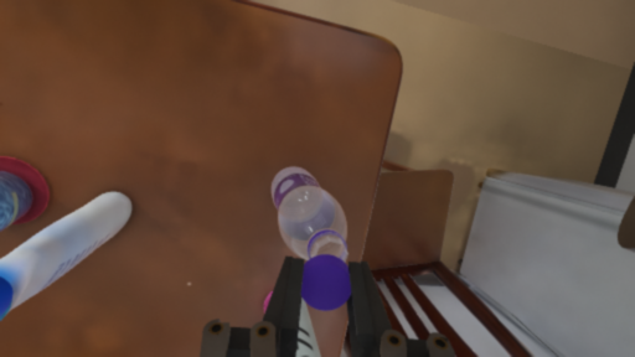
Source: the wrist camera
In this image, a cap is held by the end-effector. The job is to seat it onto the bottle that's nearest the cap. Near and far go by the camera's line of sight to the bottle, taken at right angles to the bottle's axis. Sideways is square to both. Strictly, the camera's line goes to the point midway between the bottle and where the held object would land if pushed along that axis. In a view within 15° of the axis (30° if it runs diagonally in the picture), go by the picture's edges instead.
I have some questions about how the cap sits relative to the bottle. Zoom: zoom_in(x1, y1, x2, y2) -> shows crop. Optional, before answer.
zoom_in(270, 190, 400, 320)
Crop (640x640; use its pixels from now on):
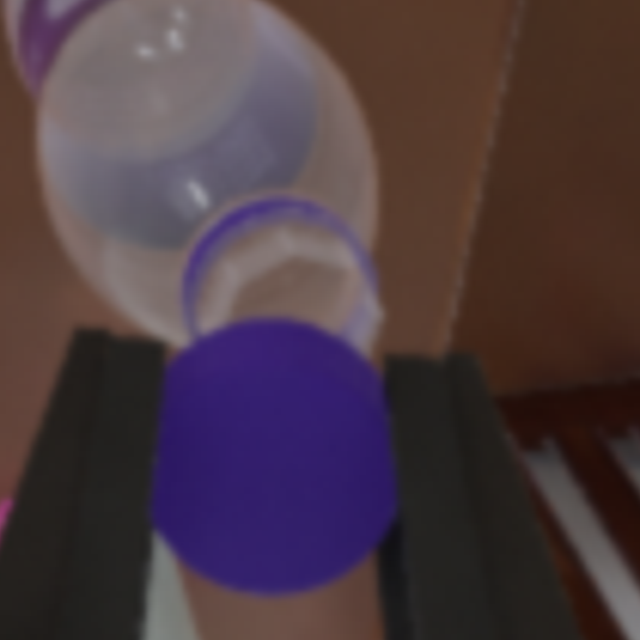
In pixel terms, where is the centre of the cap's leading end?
(270,432)
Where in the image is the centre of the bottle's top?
(298,330)
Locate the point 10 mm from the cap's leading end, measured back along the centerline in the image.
(271,477)
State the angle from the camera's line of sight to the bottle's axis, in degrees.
31
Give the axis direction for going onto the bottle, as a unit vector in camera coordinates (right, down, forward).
[-0.21, -0.21, 0.96]
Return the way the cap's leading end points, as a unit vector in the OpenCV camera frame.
[0.02, -0.21, 0.98]
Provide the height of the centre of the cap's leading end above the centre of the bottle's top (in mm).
30
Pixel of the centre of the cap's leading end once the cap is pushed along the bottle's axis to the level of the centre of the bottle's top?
(223,326)
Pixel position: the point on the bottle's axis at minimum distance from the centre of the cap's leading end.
(355,435)
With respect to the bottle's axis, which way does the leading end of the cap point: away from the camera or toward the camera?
Away
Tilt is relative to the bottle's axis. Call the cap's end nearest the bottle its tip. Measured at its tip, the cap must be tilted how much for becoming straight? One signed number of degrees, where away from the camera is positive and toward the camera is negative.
-6°
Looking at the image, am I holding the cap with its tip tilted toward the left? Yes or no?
No
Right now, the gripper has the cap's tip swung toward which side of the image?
Right
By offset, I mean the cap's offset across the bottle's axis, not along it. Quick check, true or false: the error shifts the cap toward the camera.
True
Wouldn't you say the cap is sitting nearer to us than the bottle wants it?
Yes
